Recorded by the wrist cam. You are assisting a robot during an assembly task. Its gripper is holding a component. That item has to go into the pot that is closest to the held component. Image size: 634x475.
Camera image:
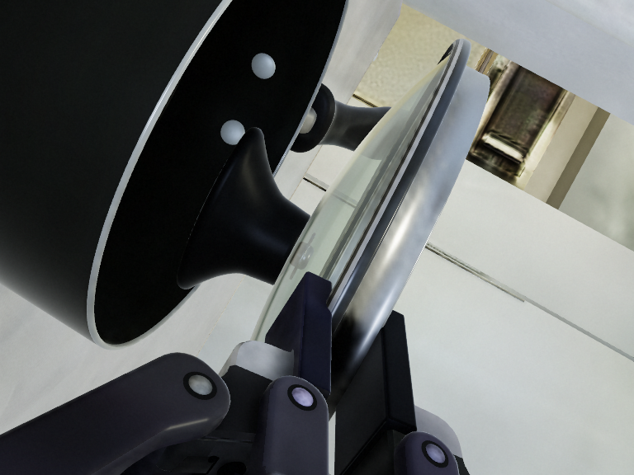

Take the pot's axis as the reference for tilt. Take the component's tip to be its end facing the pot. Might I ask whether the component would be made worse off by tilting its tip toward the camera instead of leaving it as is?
Yes
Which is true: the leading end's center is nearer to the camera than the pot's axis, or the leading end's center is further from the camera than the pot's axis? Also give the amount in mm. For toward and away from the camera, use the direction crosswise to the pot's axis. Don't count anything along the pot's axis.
nearer, 6.1 mm
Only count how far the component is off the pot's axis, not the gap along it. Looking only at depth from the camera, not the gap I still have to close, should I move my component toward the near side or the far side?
Toward the far side.
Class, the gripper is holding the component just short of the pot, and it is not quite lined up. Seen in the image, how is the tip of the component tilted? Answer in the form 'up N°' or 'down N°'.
down 2°
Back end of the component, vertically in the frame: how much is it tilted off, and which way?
2°, up
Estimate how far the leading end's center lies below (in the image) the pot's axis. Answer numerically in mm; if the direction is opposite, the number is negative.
23.3
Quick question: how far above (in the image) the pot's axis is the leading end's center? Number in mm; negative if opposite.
-23.3
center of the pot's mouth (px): (241, 146)
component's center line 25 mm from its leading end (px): (271, 239)
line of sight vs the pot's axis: 75°
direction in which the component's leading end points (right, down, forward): [-0.88, -0.47, 0.00]
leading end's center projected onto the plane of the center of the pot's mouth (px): (203, 203)
